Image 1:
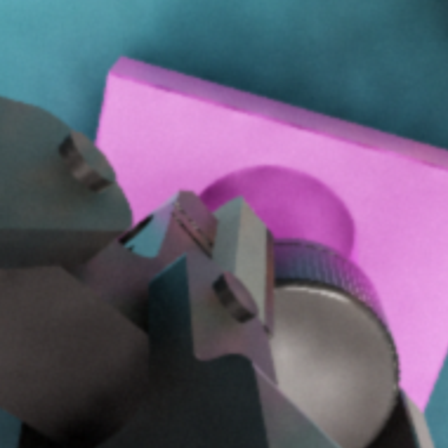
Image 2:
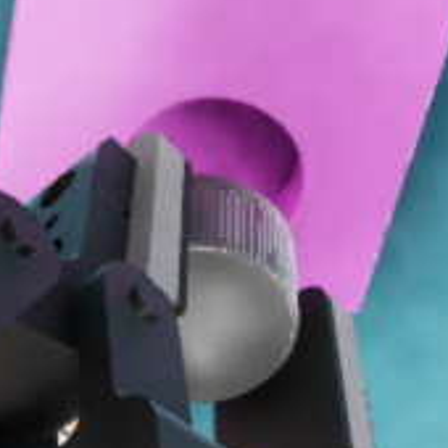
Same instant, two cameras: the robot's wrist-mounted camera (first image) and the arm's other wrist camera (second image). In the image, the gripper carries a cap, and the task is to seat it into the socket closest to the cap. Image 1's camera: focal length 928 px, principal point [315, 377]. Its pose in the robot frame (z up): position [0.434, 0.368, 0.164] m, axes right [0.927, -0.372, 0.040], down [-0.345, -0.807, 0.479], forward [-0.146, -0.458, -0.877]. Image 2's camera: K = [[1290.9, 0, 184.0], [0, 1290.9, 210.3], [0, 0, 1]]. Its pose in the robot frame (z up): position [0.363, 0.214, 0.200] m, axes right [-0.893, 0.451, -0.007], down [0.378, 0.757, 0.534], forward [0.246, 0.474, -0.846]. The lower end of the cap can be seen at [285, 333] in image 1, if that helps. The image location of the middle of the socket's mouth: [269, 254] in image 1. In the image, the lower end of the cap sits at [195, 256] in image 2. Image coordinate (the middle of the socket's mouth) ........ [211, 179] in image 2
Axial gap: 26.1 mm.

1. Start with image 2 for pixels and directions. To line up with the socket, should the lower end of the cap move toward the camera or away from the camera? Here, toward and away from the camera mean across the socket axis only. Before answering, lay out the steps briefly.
Image 2: leading end at [195, 256], socket at [211, 179]
Image 1: leading end at [285, 333], socket at [269, 254]
Let g be the gap along the axis, d the offset away from image 2's camera, and s the offset to the right in image 2
s ≈ -2.7 mm
In image 2 it looks 11.4 mm out along the axis: 0.51 g + 0.86 d + 0.01 s = 11.4
In image 1 it looks 11.6 mm out along the axis: 0.36 g - 0.93 d - 0.03 s = 11.6
Solving: g = 26.2 mm, d = -2.2 mm
=> Away
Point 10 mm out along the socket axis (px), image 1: [268, 276]
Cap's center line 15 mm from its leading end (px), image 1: [290, 378]
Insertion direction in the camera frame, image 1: [-0.04, -0.48, 0.88]
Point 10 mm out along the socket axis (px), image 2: [211, 211]
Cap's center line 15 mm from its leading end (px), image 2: [192, 319]
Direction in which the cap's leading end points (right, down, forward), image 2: [0.03, -0.57, 0.82]
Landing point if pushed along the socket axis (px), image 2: [195, 168]
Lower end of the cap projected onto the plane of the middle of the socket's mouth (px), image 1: [283, 267]
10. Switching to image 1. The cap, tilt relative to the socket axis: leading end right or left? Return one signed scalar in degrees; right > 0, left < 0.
-2
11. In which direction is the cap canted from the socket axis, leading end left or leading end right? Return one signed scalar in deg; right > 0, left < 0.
-2
